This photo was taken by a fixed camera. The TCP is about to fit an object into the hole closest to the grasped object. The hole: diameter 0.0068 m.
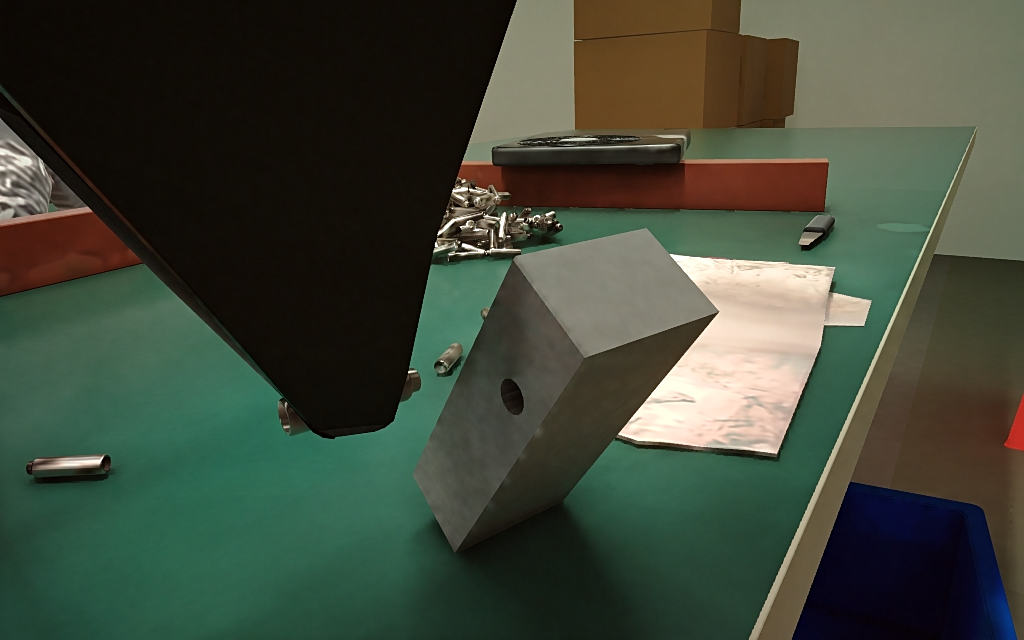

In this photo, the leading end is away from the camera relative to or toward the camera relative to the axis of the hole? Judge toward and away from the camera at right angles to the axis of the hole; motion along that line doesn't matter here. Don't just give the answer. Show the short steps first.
Leading end at (416, 378), hole at (511, 397)
Gap along the axis ≈ 18.7 mm
Pushed straight in, it lands at (511, 349)
Its miss has a component of 14.5 px toward the camera
Scale that way ≈ 3.16 px/mm
Offset = 14.5 / 3.16 = 4.6 mm
Final answer: Toward

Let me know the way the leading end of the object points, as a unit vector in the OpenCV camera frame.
[0.81, -0.22, 0.55]

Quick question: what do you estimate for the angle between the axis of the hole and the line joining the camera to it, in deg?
57°

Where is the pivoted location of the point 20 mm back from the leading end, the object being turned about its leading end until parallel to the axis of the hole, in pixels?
(292, 417)

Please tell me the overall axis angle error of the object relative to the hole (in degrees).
1°
